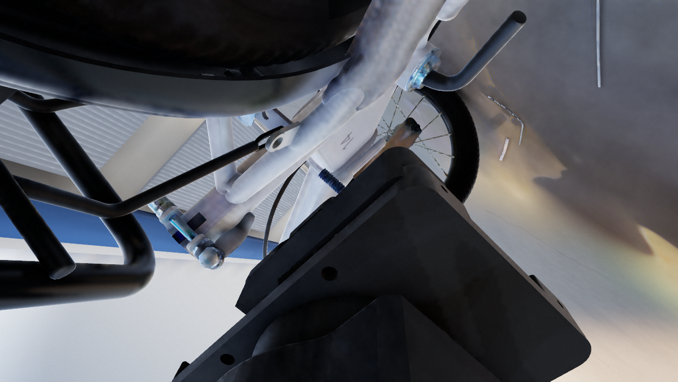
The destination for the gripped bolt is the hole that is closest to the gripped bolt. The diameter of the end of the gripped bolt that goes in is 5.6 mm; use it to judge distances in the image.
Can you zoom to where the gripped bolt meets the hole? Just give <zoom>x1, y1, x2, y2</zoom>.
<zoom>270, 110, 370, 210</zoom>
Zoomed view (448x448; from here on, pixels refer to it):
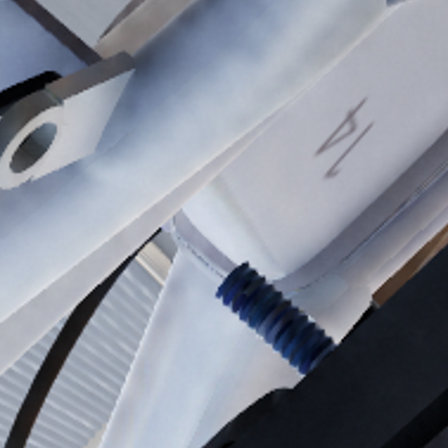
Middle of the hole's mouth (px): (33, 147)
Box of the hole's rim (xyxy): [9, 123, 56, 172]
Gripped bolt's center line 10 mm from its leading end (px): (295, 338)
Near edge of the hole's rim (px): (23, 139)
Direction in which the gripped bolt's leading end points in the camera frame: [-0.73, -0.66, 0.18]
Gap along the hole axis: 26 mm
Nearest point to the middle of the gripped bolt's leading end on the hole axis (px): (194, 297)
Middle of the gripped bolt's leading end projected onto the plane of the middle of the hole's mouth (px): (75, 136)
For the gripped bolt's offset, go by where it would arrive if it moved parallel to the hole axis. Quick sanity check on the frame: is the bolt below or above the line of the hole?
Above
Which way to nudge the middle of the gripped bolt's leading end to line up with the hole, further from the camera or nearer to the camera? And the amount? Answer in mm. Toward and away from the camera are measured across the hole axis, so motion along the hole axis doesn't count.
7 mm nearer
